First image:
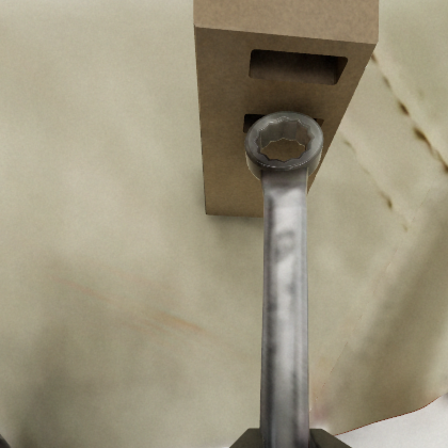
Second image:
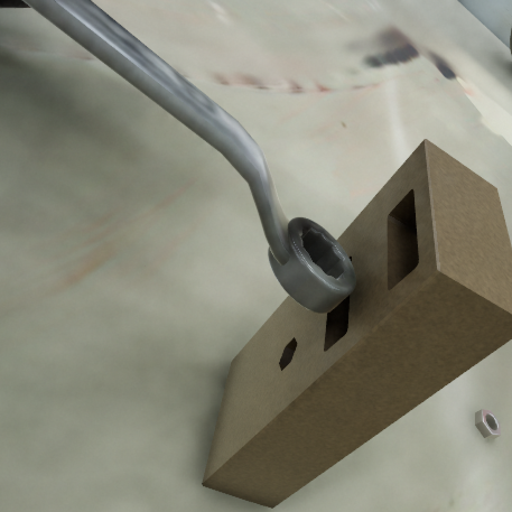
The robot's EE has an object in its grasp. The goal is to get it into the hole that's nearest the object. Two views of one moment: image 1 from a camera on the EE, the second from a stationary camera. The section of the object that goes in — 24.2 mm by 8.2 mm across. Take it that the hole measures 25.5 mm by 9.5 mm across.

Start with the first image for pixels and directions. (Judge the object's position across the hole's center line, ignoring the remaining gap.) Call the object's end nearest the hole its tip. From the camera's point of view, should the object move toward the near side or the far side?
Toward the far side.

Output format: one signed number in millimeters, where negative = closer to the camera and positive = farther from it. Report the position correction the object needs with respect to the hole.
4.3

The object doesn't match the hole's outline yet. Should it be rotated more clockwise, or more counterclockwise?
It should be rotated more clockwise.

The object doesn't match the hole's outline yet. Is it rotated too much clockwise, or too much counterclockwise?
It's rotated too much counterclockwise.

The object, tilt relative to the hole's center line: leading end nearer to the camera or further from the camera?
further

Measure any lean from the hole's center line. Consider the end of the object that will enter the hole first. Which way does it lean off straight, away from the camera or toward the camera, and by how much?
Away from the camera, 8°
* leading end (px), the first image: [283, 120]
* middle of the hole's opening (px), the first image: [282, 126]
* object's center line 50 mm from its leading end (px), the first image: [283, 273]
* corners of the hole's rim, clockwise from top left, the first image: [244, 113], [324, 118], [316, 138], [242, 133]
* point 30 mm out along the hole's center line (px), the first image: [282, 221]
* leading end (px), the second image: [345, 288]
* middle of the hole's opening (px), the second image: [338, 302]
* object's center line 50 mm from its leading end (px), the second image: [147, 144]
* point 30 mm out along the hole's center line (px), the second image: [219, 240]
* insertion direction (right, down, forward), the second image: [0.83, 0.42, 0.38]
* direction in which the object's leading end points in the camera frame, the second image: [0.74, 0.50, 0.45]
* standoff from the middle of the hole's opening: 0.9 mm
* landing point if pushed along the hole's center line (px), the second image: [349, 289]
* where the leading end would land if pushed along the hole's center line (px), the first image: [283, 117]

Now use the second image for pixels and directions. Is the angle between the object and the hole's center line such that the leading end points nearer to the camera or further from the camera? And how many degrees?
further, 4°

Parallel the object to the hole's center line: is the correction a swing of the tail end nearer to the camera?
no

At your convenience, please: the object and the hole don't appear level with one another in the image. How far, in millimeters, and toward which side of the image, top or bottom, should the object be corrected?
Toward the bottom, 3.6 mm

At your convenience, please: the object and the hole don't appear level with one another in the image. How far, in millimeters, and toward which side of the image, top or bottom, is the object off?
Toward the top, 3.6 mm
